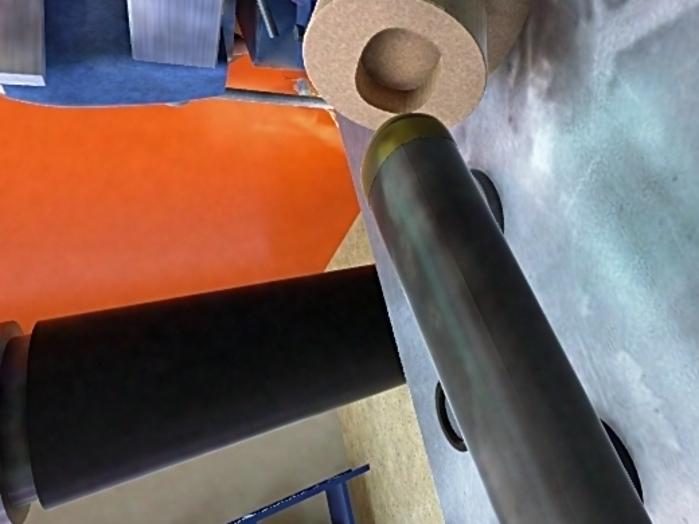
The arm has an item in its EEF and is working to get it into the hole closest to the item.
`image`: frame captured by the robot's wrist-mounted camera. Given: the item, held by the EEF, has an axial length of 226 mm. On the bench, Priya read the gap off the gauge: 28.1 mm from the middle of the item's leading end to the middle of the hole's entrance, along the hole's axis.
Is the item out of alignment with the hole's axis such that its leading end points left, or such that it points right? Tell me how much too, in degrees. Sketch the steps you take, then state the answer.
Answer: Leading end at (399, 148)
50 mm back along its center line: (475, 312)
If it were straight, that would be at (375, 331)
The difference has a component of 97.4 px right
At about 4.87 px/mm, that's 97.4 / 4.87 = 20.0 mm
Its back end leans asin(20.0 / 50) = 24° that way, so its leading end points left
So: 24° left
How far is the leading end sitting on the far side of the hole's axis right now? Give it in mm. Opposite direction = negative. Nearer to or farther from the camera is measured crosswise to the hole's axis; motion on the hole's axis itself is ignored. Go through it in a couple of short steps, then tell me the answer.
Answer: Leading end at (399, 148), hole at (398, 74)
Gap along the axis ≈ 28.1 mm
Pushed straight in, it lands at (408, 80)
Its miss has a component of 4.0 px away from the camera
Scale that way ≈ 2.62 px/mm
Offset = 4.0 / 2.62 = 1.5 mm
So: +1.5
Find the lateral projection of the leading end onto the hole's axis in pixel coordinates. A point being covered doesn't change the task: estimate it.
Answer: (388, 142)
